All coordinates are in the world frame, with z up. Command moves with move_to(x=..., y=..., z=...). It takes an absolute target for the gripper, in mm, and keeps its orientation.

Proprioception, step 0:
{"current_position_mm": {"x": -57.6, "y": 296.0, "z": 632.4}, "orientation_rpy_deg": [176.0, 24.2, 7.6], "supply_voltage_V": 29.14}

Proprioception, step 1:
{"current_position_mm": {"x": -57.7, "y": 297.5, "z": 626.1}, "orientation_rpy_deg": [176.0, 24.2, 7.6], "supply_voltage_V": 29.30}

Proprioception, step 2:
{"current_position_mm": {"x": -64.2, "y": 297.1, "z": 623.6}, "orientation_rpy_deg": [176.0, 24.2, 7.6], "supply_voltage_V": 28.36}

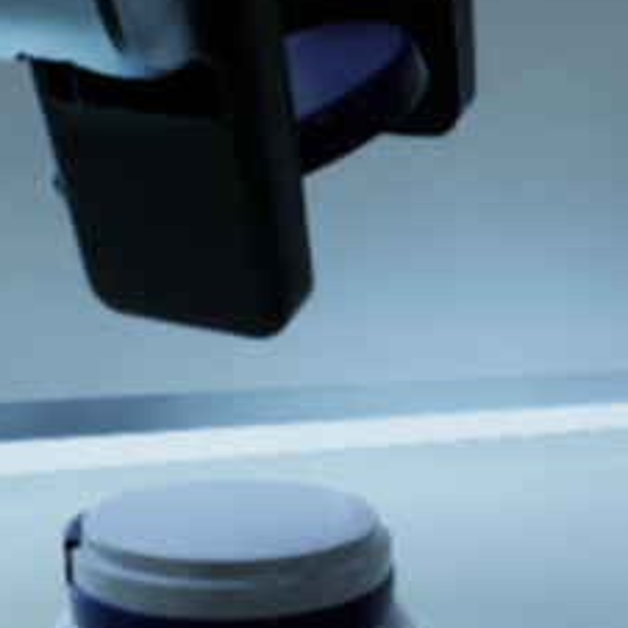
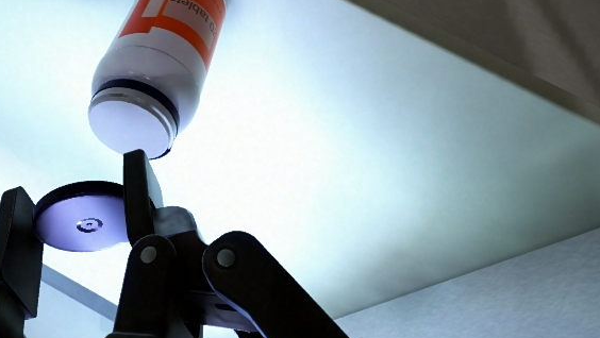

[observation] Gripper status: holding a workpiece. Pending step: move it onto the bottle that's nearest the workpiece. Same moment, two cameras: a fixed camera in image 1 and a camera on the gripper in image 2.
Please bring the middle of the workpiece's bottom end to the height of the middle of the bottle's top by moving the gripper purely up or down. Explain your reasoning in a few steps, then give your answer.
Now at {"x": -64.2, "y": 297.1, "z": 623.6}
Move by {"x": 0.0, "y": 0.0, "z": -41.8}
x: -64.2 + 0.0 = -64.2
y: 297.1 + 0.0 = 297.1
z: 623.6 - 41.8 = 581.8
Answer: move_to(x=-64.2, y=297.1, z=581.8)
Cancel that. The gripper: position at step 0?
{"x": -57.6, "y": 296.0, "z": 632.4}
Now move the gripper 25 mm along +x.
move_to(x=-39.2, y=297.1, z=623.6)
